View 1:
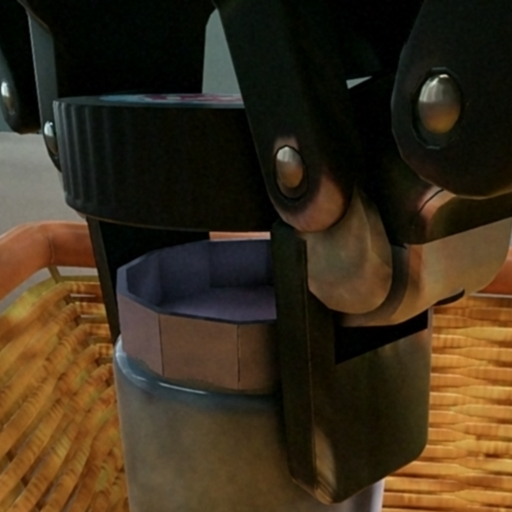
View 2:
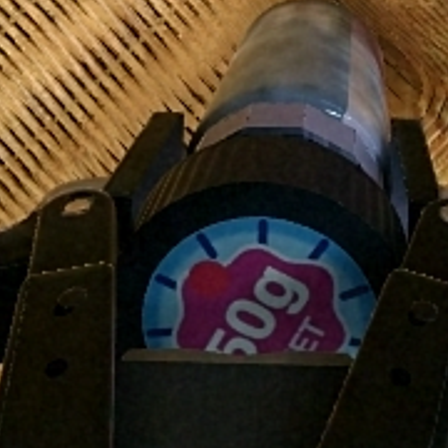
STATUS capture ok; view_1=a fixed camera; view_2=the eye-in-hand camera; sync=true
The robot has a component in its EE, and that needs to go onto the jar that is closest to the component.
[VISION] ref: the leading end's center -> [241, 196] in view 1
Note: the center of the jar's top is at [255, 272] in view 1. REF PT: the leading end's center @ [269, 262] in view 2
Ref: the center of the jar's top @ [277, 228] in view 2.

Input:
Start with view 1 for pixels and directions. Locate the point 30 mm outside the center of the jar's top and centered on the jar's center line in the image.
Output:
[255, 64]
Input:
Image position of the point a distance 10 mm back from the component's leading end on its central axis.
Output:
[240, 125]
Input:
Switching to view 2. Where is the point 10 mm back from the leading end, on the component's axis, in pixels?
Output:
[262, 307]
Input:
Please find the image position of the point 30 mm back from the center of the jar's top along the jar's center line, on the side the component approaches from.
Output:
[249, 360]
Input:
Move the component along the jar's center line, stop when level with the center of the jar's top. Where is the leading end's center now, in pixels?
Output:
[279, 217]
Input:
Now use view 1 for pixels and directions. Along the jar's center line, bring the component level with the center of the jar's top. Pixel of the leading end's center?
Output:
[241, 274]
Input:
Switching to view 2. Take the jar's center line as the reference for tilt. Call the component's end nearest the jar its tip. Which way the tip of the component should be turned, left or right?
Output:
It should be turned to the right.
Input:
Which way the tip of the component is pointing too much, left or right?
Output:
It points too much to the left.
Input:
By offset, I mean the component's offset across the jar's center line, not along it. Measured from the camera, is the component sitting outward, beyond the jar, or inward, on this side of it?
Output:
Inward
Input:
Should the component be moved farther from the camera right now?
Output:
Yes
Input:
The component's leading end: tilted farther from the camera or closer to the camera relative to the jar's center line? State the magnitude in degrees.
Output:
Closer, 1°
